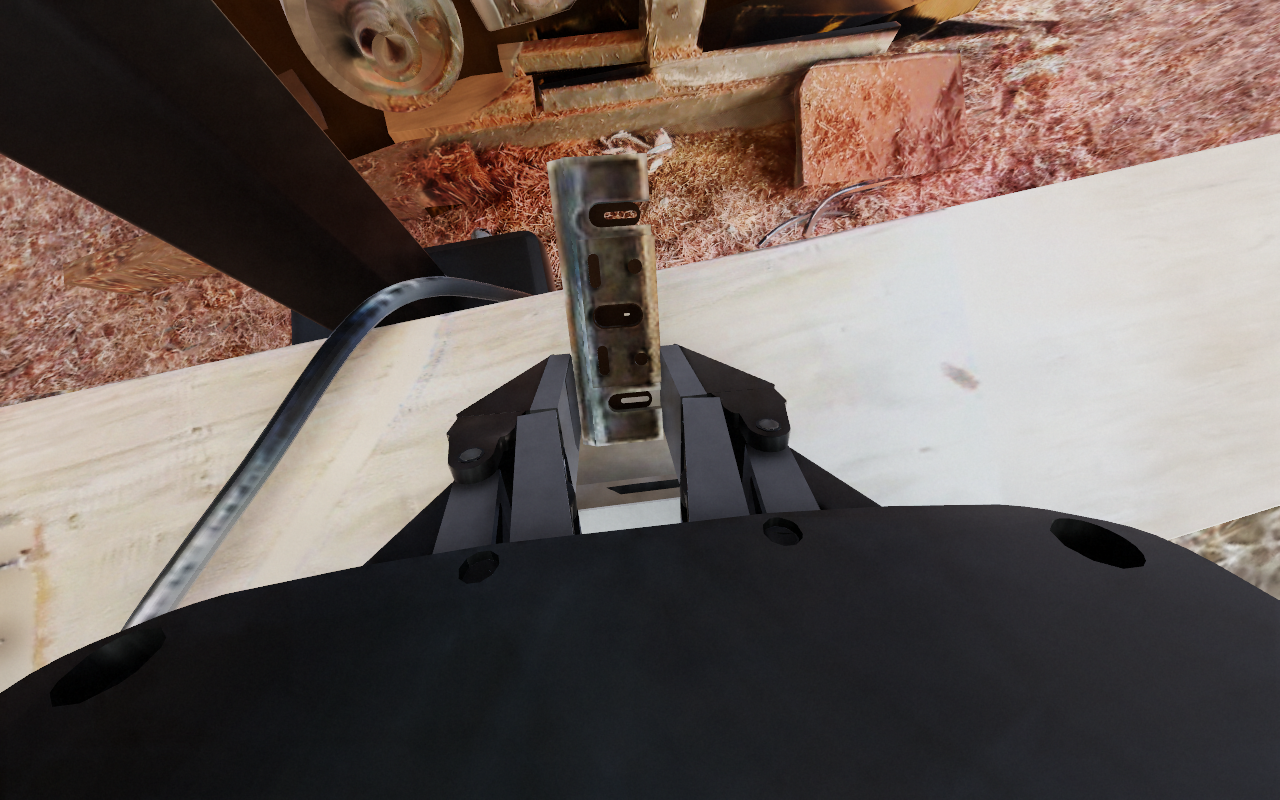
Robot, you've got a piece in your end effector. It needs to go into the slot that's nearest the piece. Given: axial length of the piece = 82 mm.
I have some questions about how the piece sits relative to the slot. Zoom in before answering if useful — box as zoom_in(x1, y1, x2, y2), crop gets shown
zoom_in(380, 110, 860, 590)
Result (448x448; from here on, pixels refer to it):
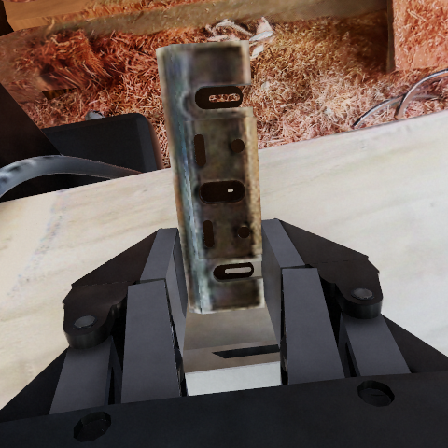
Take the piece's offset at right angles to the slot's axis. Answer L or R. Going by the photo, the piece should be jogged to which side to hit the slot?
R
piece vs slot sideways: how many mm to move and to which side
7 mm, right
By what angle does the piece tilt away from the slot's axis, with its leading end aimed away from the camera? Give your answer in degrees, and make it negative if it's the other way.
-1.4
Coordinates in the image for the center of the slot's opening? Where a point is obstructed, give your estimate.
(251,351)
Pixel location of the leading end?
(227,309)
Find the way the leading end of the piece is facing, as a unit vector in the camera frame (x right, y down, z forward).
[0.07, 0.95, 0.31]
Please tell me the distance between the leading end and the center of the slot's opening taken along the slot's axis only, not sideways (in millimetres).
17 mm
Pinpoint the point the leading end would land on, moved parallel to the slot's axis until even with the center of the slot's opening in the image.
(231,350)
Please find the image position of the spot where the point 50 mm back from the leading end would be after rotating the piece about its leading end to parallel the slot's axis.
(211,161)
